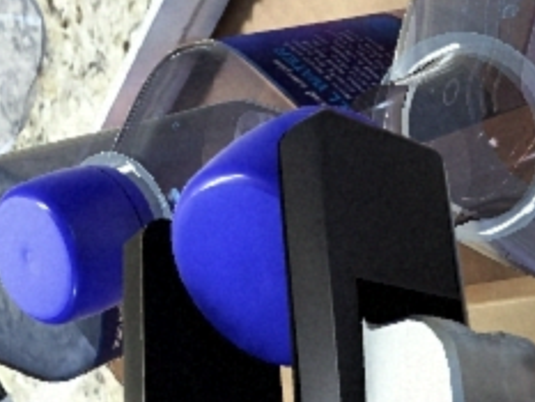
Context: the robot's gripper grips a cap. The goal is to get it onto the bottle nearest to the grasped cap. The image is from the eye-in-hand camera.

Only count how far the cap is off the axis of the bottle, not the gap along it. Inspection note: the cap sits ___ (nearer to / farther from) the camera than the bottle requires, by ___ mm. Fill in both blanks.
Farther from, 6 mm
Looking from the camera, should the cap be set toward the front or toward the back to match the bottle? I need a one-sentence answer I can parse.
It should be set toward the front.
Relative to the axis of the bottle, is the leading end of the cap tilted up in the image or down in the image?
up
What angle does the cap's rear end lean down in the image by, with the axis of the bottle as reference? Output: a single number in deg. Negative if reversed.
12
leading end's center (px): (343, 199)
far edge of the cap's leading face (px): (273, 227)
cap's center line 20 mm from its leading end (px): (263, 268)
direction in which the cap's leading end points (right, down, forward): [0.53, -0.42, 0.74]
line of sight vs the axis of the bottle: 35 deg
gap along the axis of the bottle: 7 mm
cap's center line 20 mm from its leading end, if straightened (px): (250, 237)
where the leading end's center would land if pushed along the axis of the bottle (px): (371, 188)
